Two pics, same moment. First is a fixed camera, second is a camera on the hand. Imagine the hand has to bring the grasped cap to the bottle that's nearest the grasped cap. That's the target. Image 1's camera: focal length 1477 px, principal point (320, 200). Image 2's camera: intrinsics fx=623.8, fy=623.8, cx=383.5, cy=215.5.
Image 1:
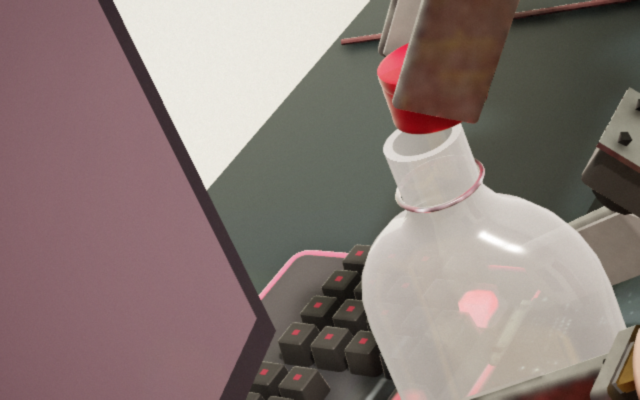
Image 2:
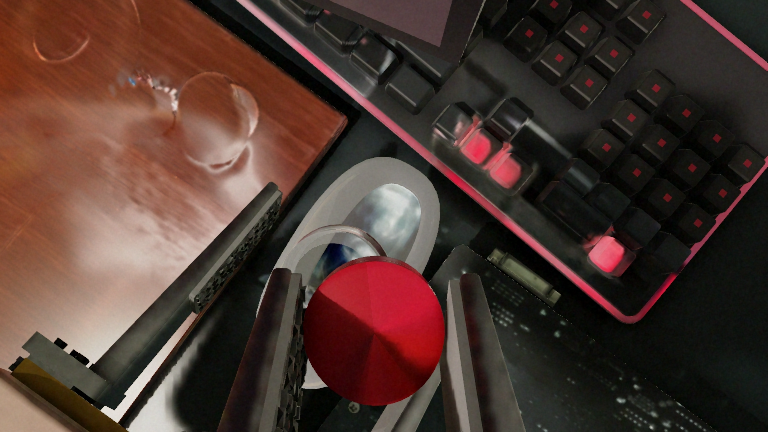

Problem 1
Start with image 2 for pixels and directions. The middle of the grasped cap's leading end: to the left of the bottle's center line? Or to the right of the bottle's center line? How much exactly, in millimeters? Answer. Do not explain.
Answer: right, 10.2 mm

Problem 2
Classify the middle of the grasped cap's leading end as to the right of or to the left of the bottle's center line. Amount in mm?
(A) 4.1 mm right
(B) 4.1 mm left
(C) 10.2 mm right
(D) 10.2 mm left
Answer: C

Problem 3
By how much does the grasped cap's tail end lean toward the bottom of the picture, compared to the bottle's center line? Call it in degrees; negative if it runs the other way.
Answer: +1.0

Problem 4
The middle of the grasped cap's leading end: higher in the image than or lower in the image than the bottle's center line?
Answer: lower

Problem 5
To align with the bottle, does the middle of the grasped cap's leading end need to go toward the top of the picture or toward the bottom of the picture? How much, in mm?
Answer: up, 8.6 mm
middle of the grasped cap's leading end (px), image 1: (440, 106)
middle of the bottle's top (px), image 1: (422, 137)
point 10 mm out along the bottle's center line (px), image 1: (411, 110)
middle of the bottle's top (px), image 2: (332, 283)
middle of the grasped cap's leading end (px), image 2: (375, 321)
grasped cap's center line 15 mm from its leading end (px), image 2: (374, 331)
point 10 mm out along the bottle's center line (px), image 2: (328, 286)
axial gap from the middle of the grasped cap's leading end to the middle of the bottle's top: 2.2 mm
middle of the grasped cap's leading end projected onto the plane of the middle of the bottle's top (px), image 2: (375, 319)
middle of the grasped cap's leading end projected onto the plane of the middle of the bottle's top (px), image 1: (442, 112)
